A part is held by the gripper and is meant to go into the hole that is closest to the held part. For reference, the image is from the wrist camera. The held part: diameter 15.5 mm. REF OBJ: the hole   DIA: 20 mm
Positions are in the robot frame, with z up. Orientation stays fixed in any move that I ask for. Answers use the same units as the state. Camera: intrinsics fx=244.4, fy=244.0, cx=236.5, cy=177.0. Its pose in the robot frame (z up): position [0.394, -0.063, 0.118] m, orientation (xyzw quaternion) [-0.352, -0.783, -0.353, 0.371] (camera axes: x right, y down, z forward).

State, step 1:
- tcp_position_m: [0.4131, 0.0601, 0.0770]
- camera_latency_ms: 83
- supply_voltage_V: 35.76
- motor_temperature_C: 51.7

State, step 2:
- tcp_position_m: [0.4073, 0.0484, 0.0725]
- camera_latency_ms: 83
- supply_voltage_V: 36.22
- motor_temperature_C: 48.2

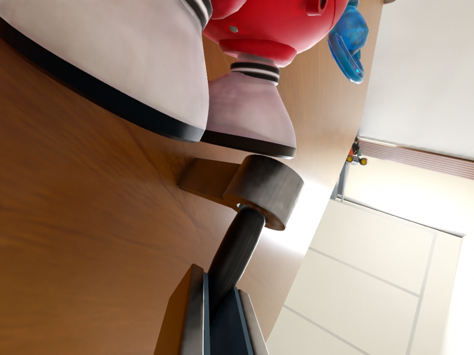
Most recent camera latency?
83 ms

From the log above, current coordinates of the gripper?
[0.4073, 0.0484, 0.0725]

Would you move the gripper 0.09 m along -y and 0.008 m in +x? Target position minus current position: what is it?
[0.0080, -0.0900, 0.0000]
